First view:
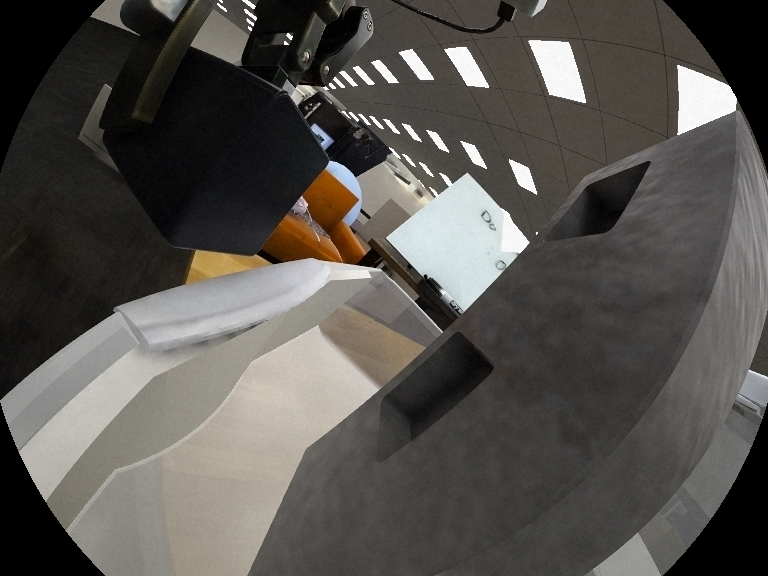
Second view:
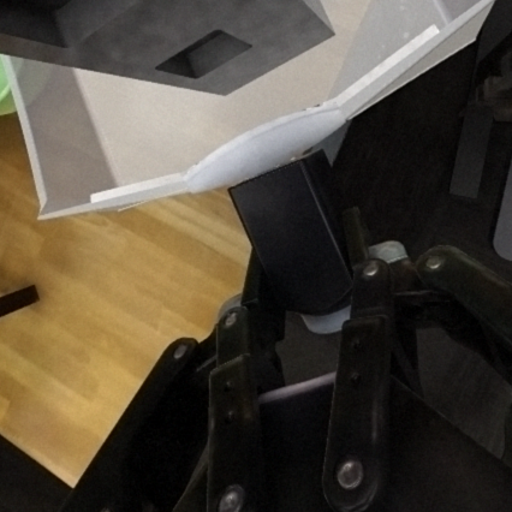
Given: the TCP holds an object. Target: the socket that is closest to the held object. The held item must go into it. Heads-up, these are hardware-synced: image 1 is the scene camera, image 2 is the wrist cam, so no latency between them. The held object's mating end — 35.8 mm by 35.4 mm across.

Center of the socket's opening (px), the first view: (425, 388)
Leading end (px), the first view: (263, 192)
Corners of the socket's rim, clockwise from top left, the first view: (380, 399), (458, 329), (497, 367), (375, 466)
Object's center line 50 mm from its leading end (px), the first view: (173, 114)
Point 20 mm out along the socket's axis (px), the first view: (374, 339)
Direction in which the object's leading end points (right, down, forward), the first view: [0.76, 0.65, -0.02]
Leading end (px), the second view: (277, 167)
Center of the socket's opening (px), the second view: (206, 56)
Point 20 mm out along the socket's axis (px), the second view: (221, 94)
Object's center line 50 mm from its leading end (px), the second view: (322, 276)
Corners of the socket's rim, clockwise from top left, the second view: (152, 68), (217, 28), (254, 46), (197, 79)
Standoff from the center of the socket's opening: 0.062 m
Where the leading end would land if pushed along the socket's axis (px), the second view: (222, 37)
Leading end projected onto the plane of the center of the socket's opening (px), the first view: (459, 392)

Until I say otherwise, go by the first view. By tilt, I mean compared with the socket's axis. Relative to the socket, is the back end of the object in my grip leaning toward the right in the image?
No

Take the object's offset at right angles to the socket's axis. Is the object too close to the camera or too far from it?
Too close

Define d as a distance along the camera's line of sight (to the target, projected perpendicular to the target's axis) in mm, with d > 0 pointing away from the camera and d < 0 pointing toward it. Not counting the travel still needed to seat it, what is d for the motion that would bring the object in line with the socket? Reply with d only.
16

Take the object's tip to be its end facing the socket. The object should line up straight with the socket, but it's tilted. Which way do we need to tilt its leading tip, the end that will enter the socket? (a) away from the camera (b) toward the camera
a

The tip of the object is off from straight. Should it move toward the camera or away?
away

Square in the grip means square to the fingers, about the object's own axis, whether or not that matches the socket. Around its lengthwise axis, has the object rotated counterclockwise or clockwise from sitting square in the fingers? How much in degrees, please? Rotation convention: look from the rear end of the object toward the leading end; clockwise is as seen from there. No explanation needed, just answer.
Counterclockwise, 8 degrees

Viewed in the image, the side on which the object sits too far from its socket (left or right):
Right

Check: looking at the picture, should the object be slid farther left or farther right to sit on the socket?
Farther left

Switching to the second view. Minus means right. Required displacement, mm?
10 mm
